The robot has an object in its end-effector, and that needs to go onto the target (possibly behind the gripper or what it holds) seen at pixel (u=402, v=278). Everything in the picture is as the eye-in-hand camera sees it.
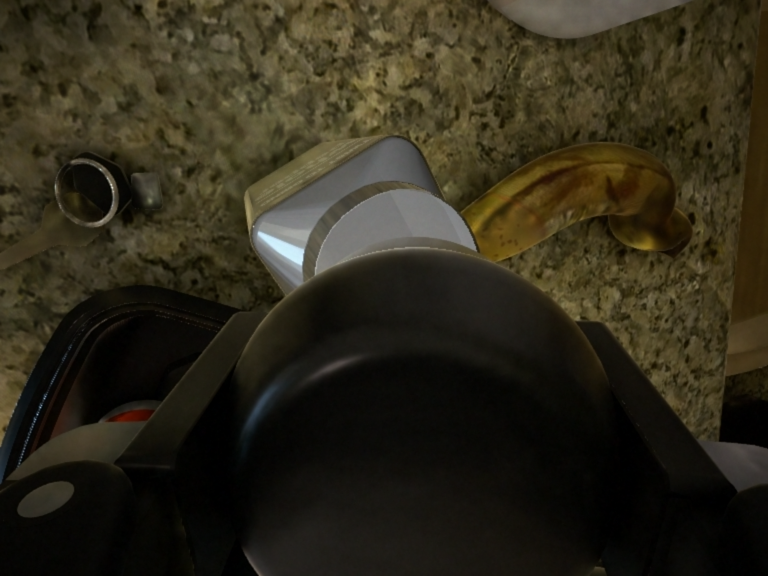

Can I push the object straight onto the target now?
No. Swing the object's rear end 20 degrees right, pivoting on its leading end. Shift the object 5 mm right and 9 mm up in the image. Then guide it straight on.
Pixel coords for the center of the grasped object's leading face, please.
(414, 355)
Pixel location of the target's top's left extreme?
(313, 285)
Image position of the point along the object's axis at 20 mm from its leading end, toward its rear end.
(414, 408)
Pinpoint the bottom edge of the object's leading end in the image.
(412, 458)
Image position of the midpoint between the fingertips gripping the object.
(414, 360)
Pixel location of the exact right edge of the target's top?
(482, 272)
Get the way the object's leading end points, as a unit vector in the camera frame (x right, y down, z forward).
[0.06, -0.28, 0.96]
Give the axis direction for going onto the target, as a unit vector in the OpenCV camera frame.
[-0.29, -0.26, 0.92]
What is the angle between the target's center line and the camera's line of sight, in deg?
24
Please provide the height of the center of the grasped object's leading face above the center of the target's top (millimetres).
22
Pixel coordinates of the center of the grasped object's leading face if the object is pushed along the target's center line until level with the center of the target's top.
(381, 318)
